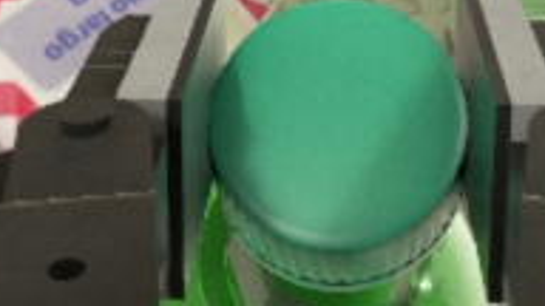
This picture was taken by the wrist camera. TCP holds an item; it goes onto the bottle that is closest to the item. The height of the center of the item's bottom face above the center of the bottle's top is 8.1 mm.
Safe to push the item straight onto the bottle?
No. Tilt the item's back end 14 degrees right and 3 degrees toward the top of the picture, pivoting on its leading end. Move the item 2.2 mm right and 5.2 mm toward the bottom of the picture. Then push it straight on.

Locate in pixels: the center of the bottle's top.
[343, 223]

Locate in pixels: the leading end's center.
[341, 159]

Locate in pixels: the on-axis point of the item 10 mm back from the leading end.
[339, 132]

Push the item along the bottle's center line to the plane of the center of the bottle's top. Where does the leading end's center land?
[327, 181]
